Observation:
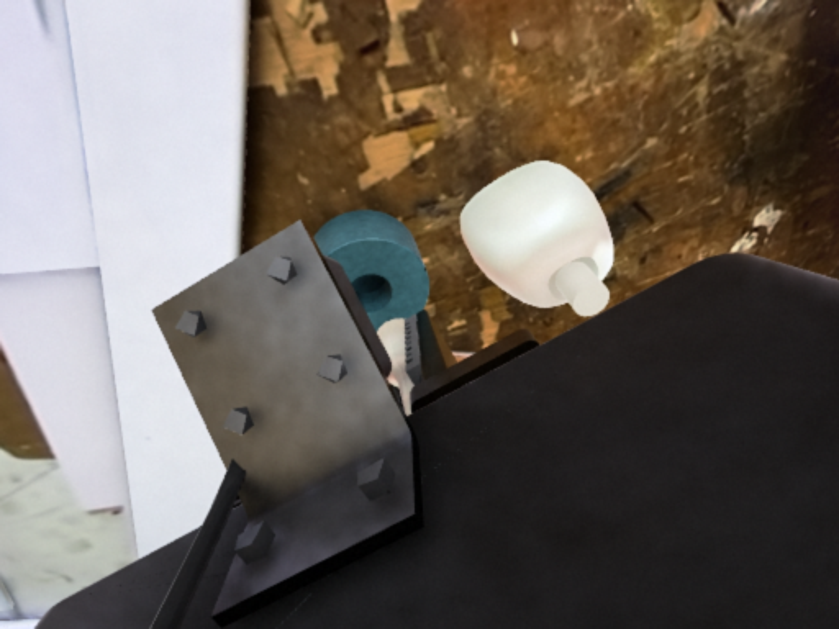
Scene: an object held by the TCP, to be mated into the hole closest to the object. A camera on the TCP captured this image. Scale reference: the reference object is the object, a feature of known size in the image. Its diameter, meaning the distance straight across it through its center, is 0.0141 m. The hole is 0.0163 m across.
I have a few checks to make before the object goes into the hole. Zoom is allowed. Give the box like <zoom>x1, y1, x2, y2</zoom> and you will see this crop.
<zoom>300, 220, 490, 410</zoom>
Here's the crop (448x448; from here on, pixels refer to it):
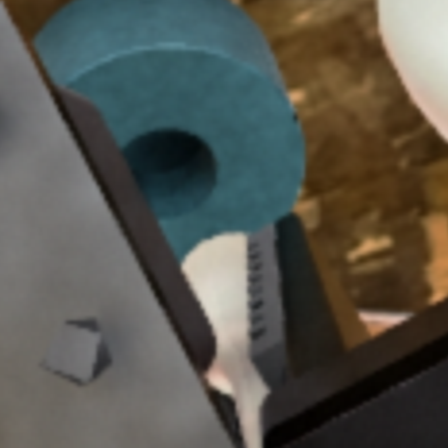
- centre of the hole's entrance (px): (165,175)
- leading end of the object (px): (230,276)
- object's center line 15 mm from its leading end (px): (247,346)
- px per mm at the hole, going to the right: 6.6
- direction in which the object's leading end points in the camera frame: [-0.17, -0.56, 0.81]
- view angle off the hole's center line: 33 degrees
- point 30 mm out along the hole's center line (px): (189,295)
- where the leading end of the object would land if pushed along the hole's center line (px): (202,163)
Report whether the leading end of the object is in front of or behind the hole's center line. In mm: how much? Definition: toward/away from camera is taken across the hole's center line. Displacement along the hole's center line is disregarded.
in front, 0.5 mm
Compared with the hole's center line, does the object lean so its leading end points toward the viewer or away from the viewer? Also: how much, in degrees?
away, 1 degree
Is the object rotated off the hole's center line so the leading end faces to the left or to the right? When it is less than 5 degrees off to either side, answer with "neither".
neither
